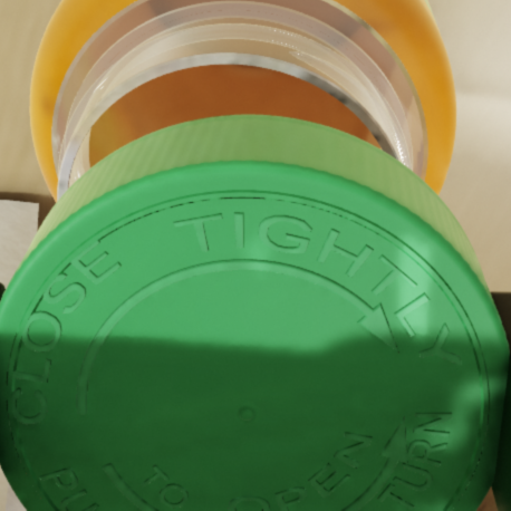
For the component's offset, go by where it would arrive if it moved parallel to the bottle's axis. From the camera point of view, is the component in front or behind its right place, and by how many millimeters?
Behind, 2 mm

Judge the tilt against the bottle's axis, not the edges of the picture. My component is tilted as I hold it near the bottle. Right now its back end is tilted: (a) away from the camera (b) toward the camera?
b

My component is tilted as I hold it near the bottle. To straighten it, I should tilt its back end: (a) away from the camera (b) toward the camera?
a

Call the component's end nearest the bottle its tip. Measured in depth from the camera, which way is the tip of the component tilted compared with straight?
Away from the camera

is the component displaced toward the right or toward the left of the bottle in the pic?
toward the right

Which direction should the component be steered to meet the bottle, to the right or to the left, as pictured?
It should be steered to the left.
